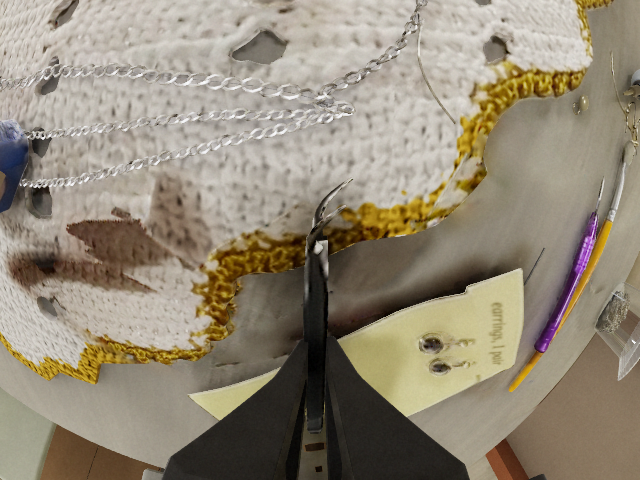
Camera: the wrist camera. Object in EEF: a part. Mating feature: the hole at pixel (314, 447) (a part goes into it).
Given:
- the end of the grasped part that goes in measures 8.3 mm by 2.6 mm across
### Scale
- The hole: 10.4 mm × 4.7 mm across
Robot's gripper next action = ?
Swing the part's back end 5 degrees left and 4 degrees closer to the camera, pivoting on its leading end. Twist it 8 degrees counterclockwise, as seen from its back end. Move the part 1.2 mm left and 6.6 mm closer to the camera. Then push it straight in.

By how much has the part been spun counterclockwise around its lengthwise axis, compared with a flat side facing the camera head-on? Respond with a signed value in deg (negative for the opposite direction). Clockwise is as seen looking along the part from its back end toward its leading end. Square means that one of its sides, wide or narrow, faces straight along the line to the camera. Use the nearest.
1
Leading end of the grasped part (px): (314, 432)
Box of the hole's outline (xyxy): [304, 442, 324, 451]
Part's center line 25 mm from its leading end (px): (315, 405)
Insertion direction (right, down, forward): [0.06, 0.92, 0.39]
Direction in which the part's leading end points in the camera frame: [-0.02, 0.95, 0.32]
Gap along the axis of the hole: 5.4 mm
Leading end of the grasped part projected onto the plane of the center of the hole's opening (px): (315, 436)
